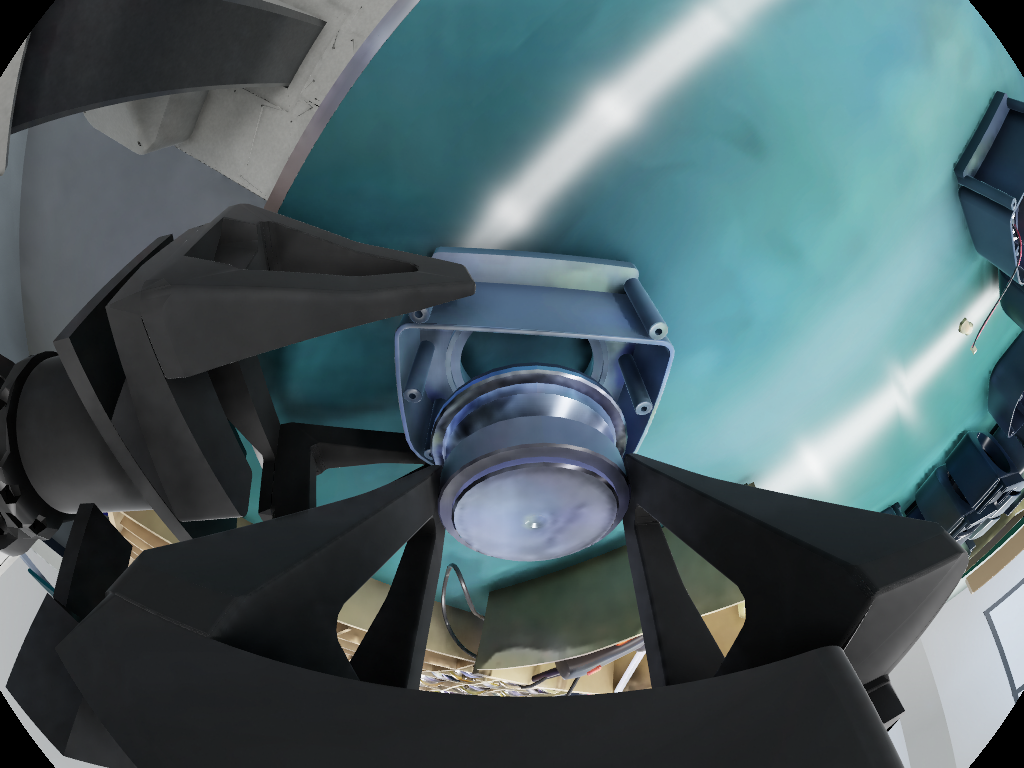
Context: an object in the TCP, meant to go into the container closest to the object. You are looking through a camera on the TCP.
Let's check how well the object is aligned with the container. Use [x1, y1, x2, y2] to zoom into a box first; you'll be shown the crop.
[240, 150, 780, 690]
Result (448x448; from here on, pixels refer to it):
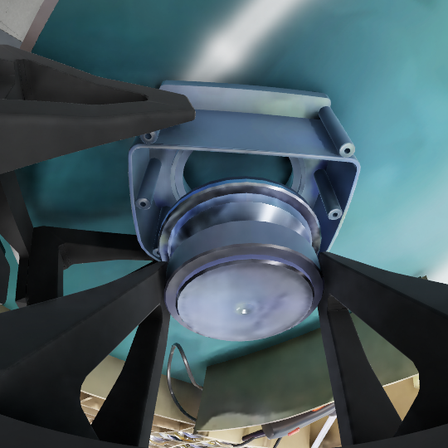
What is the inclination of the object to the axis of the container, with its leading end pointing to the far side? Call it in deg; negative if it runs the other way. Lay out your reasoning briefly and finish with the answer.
Leading end at (239, 243)
20 mm back along its center line: (244, 291)
If it were straight, that would be at (242, 292)
The difference has a component of 1.5 px to the near side
At about 2.0 px/mm, that's 1.5 / 2.0 = 0.8 mm
Its rear end leans asin(0.8 / 20) = 2° that way, so its leading end points to the far side
So: +2
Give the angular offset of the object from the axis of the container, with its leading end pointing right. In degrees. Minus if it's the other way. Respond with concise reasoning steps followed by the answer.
Leading end at (239, 243)
20 mm back along its center line: (244, 291)
If it were straight, that would be at (242, 292)
The difference has a component of 2.3 px right
At about 3.49 px/mm, that's 2.3 / 3.49 = 0.7 mm
Its rear end leans asin(0.7 / 20) = 2° that way, so its leading end points left
So: -2
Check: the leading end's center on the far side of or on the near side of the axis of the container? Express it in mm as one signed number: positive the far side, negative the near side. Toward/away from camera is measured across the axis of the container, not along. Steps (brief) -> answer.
Leading end at (239, 243), container at (240, 220)
Gap along the axis ≈ 14.4 mm
Pushed straight in, it lands at (238, 214)
Its miss has a component of 6.0 px to the near side
Scale that way ≈ 2.05 px/mm
Offset = 6.0 / 2.05 = 2.9 mm
So: -2.9
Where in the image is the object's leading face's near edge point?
(236, 176)
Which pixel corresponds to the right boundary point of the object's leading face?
(317, 236)
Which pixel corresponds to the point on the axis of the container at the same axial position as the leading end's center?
(241, 249)
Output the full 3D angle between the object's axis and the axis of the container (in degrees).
3°
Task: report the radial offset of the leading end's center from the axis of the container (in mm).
3.0 mm
